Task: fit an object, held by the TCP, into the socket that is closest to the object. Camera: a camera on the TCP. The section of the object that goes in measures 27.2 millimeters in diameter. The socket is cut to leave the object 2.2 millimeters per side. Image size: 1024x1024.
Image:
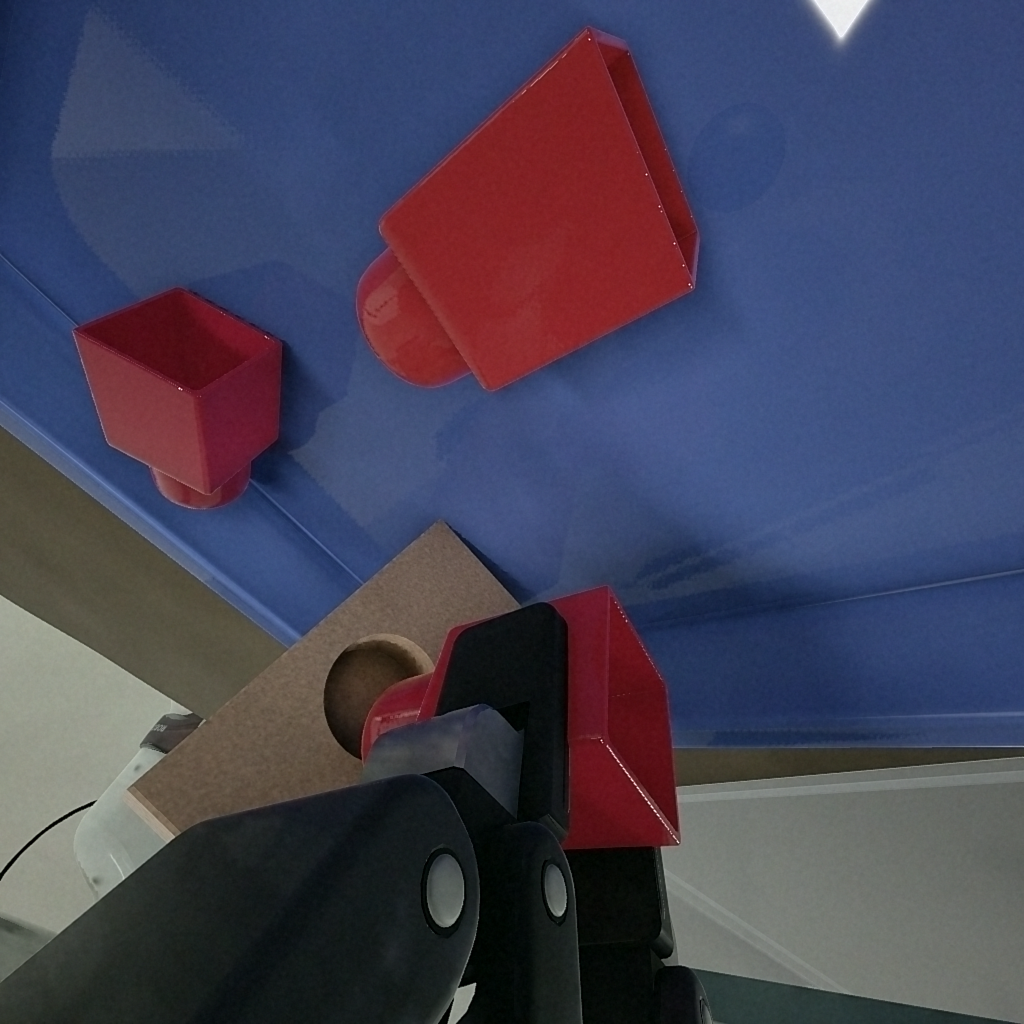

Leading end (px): (396, 745)
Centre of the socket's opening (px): (386, 694)
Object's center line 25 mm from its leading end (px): (490, 730)
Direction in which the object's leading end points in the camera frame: [-0.85, 0.32, 0.41]
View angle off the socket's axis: 25°
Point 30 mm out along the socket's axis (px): (443, 665)
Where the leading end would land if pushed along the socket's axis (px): (375, 752)
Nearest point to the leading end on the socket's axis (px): (407, 684)
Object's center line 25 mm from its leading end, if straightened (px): (452, 726)

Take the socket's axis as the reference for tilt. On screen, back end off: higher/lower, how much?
Lower, 9°

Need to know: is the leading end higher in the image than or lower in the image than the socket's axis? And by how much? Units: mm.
11.5 mm lower

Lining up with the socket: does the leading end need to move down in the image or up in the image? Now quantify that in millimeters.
11.5 mm up

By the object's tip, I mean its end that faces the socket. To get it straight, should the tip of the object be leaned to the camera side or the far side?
Lean it 22° to the far side.

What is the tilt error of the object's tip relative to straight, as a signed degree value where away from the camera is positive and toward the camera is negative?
-22°

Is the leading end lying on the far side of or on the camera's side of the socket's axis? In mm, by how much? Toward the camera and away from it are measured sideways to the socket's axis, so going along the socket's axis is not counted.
6.9 mm to the camera's side

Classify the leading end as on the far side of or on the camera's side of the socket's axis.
Camera's side
